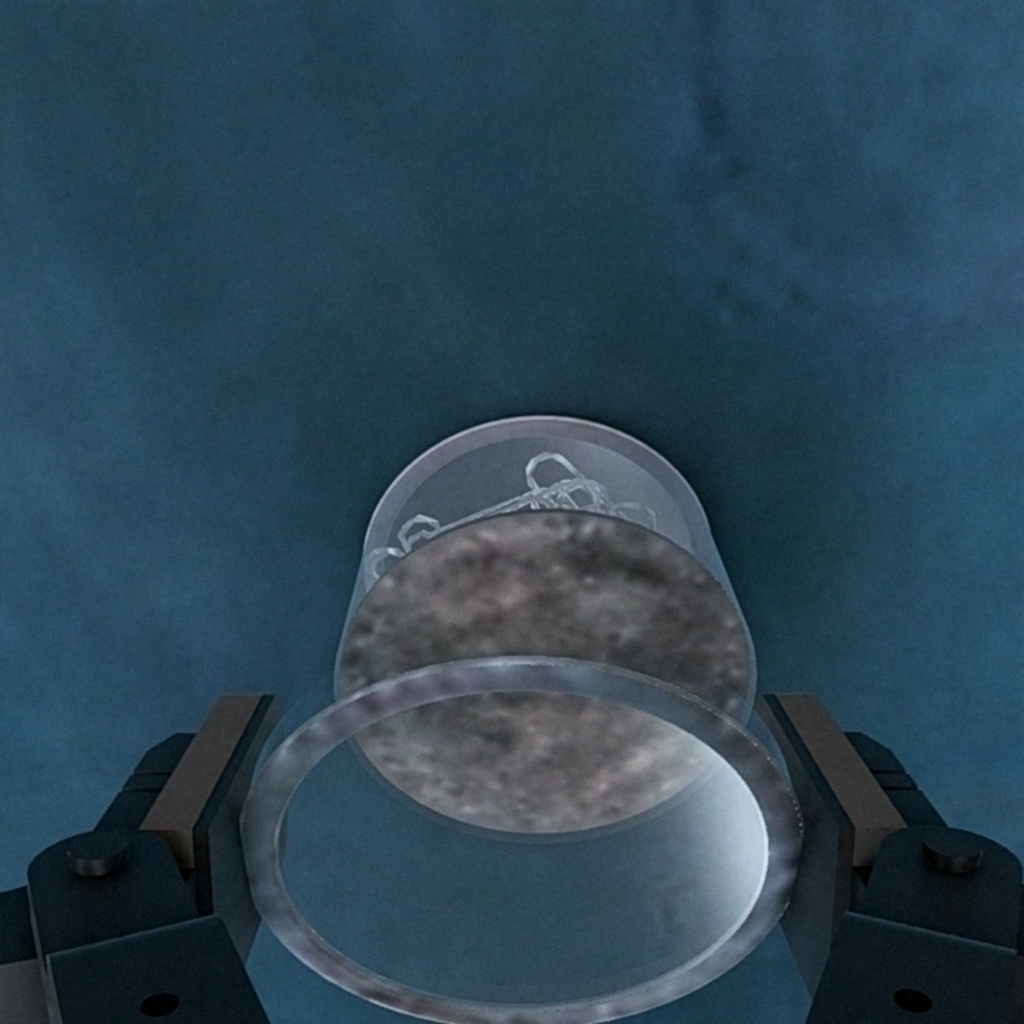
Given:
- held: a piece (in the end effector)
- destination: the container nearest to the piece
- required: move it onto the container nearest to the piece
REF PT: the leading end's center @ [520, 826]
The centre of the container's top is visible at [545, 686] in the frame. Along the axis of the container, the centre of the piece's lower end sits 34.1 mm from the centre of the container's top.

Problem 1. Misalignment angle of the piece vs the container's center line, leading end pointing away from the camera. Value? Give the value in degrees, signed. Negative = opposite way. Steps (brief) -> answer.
If it were straight, the piece would be seen about 46° from end-on
It's seen about 50° from end-on
Its tail end leans 50 - 46 = 4° farther from the camera, so its leading end points closer to the camera
=> -4
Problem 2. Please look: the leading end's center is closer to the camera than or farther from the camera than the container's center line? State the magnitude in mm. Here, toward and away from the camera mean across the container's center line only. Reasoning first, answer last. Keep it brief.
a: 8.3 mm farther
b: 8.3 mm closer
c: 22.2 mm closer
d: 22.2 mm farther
Leading end at [520, 826], container at [545, 686]
Gap along the axis ≈ 34.1 mm
Pushed straight on, it lands at [515, 640]
Its miss has a component of 47.7 px closer to the camera
Scale that way ≈ 5.75 px/mm
Offset = 47.7 / 5.75 = 8.3 mm
=> b
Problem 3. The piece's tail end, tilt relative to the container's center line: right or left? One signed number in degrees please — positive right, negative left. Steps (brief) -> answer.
Leading end at [520, 826]
10 mm back along its center line: [521, 901]
If it were straight, that would be at [522, 896]
The difference has a component of 1.9 px left
At about 9.52 px/mm, that's 1.9 / 9.52 = 0.2 mm
Its tail end leans asin(0.2 / 10) = 1° that way, so its leading end points right
=> -1
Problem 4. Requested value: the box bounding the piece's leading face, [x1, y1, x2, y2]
[250, 621, 791, 985]
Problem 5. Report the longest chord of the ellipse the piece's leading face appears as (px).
542
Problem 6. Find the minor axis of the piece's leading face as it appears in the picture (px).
362
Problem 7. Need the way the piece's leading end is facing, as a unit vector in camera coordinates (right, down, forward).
[0.00, -0.58, 0.81]
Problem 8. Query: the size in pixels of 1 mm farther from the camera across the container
5.6
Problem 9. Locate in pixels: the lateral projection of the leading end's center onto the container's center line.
[556, 876]
